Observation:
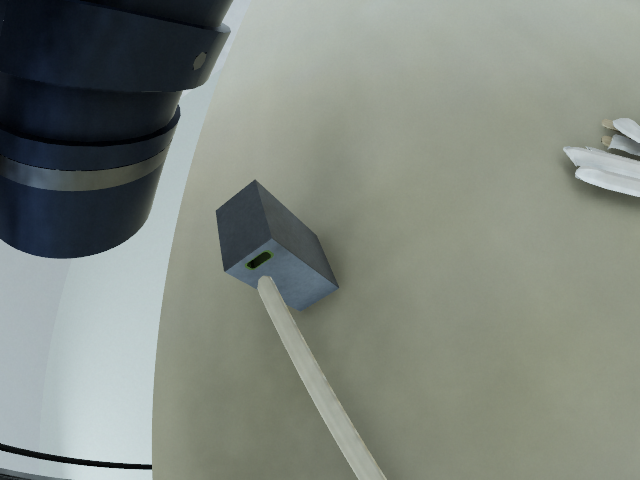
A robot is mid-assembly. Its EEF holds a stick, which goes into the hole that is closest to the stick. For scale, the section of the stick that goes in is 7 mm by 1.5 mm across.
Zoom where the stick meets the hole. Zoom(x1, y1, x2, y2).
zoom(220, 200, 360, 340)
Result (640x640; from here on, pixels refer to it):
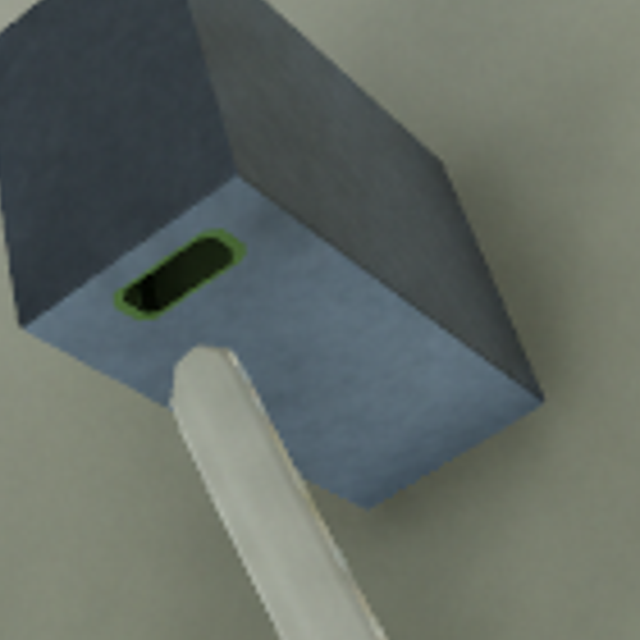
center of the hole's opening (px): [178, 276]
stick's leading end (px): [191, 358]
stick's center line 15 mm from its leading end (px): [267, 512]
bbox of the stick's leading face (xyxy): [165, 334, 218, 381]
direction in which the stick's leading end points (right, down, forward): [-0.46, -0.67, 0.59]
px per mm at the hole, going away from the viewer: 7.6
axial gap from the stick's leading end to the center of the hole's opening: 10.8 mm
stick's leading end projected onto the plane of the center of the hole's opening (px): [165, 254]

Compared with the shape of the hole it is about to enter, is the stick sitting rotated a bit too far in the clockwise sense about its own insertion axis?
No

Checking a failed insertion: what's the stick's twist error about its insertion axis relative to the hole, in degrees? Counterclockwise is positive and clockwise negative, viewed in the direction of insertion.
8°

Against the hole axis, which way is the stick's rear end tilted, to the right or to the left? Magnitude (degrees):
right, 9°

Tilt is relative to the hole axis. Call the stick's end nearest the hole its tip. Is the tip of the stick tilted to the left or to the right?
The tip is tilted to the left.

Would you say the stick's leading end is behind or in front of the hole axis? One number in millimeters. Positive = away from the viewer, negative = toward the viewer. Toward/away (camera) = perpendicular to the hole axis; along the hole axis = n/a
-3.2

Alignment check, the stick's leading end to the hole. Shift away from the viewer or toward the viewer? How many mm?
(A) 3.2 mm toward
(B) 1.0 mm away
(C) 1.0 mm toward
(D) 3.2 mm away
D
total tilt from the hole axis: 9°
